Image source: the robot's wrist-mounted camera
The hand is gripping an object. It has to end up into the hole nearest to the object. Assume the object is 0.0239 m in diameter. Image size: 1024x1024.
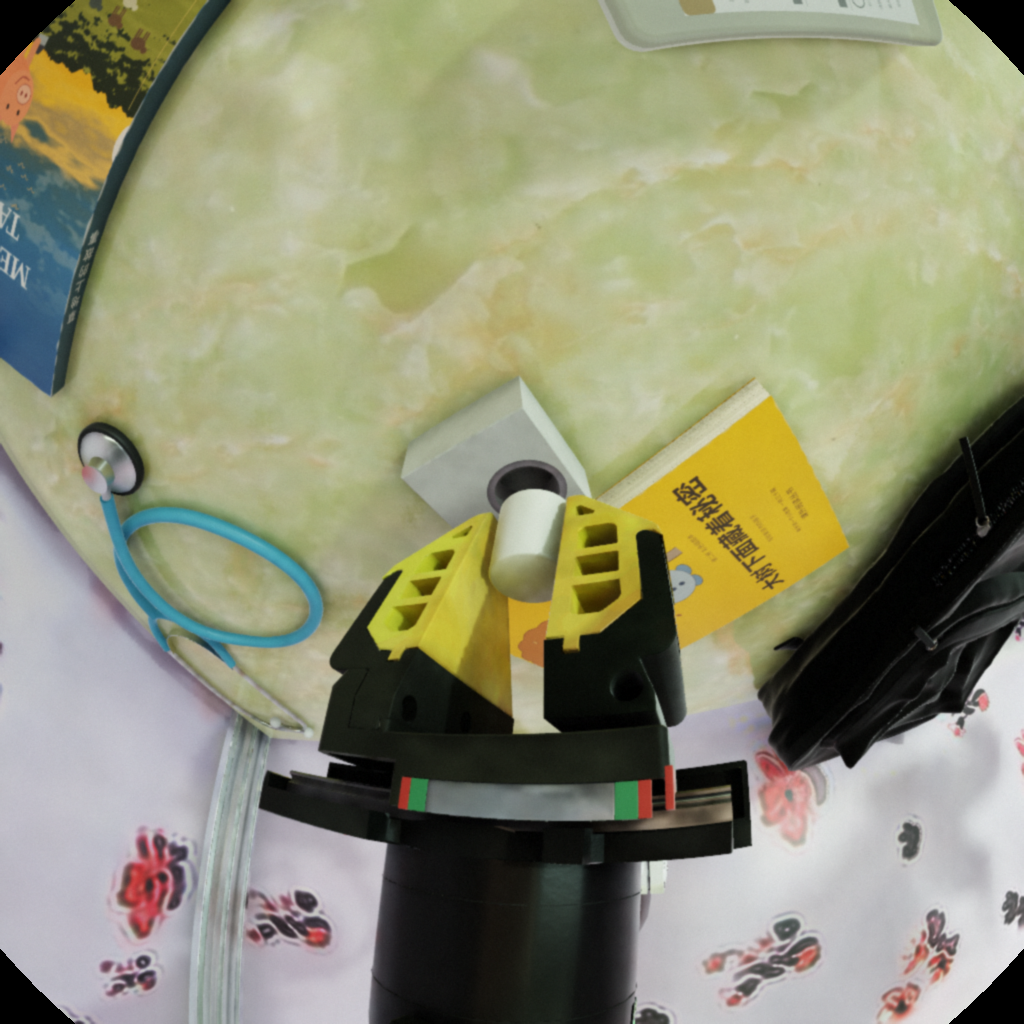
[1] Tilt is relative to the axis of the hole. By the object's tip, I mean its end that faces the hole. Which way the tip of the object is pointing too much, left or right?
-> It points too much to the right.
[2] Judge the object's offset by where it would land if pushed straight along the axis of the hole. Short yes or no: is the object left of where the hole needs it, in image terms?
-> No
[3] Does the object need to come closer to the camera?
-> No.
